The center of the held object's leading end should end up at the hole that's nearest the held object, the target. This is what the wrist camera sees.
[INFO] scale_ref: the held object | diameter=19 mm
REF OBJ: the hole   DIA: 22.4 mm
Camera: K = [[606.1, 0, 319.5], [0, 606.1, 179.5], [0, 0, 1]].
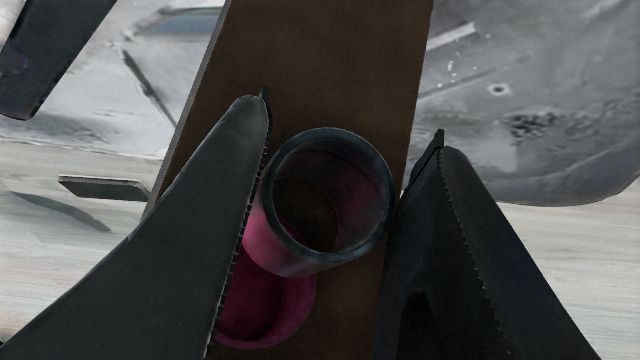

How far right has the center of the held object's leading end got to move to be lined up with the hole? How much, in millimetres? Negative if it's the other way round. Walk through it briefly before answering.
Leading end at x=292, y=223, hole at x=250, y=274
Gap along the axis ≈ 4.7 mm
Pushed straight in, it lands at x=283, y=230
Its miss has a component of 31.3 px right
Scale that way ≈ 5.39 px/mm
Offset = 31.3 / 5.39 = 5.8 mm
Answer: -5.8

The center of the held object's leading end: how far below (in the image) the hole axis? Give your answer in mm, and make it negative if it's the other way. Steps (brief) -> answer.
Leading end at x=292, y=223, hole at x=250, y=274
Gap along the axis ≈ 4.7 mm
Pushed straight in, it lands at x=283, y=230
Its miss has a component of 47.6 px up in the image
Scale that way ≈ 5.48 px/mm
Offset = 47.6 / 5.48 = 8.7 mm
Answer: -8.7

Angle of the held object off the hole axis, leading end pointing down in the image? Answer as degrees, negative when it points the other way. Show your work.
Leading end at x=292, y=223
20 mm back along its center line: x=323, y=199
If it were straight, that would be at x=341, y=184
The difference has a component of 17.4 px down in the image
At about 6.39 px/mm, that's 17.4 / 6.39 = 2.7 mm
Its tail end leans asin(2.7 / 20) = 8° that way, so its leading end points up in the image
Answer: -8

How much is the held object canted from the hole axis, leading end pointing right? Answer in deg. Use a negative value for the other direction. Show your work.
Leading end at x=292, y=223
20 mm back along its center line: x=323, y=199
If it were straight, that would be at x=341, y=184
The difference has a component of 17.4 px left
At about 6.31 px/mm, that's 17.4 / 6.31 = 2.8 mm
Its tail end leans asin(2.8 / 20) = 8° that way, so its leading end points right
Answer: 8
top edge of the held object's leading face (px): x=294, y=170
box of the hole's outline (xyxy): [185, 212, 309, 341]
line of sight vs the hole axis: 21°
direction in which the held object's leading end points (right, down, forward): [-0.27, 0.24, 0.93]
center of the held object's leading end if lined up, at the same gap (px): x=258, y=268
